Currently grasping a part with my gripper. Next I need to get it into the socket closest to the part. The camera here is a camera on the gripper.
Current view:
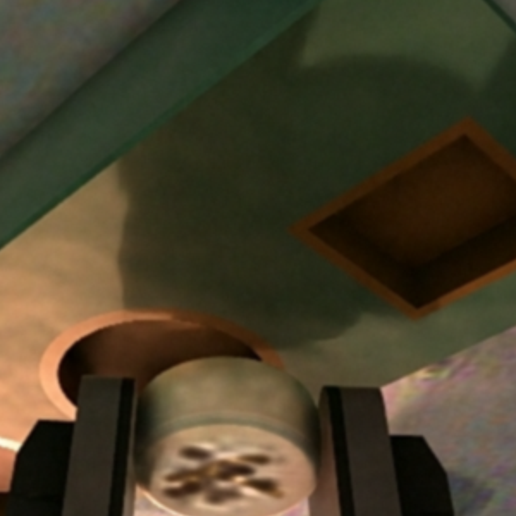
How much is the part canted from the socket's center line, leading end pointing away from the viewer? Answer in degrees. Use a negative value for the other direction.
6.3
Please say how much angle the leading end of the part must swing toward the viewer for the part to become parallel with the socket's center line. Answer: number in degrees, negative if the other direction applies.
6.3
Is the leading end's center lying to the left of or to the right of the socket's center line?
right
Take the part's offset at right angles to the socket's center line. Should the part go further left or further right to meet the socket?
left
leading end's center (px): (225, 411)
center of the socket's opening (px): (162, 382)
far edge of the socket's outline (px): (163, 435)
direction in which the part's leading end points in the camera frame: [0.06, -0.68, 0.73]
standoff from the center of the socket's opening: 4.8 mm
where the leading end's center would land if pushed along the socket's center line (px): (225, 381)
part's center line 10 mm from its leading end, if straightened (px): (225, 480)
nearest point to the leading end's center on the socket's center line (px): (161, 412)
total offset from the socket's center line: 8.5 mm
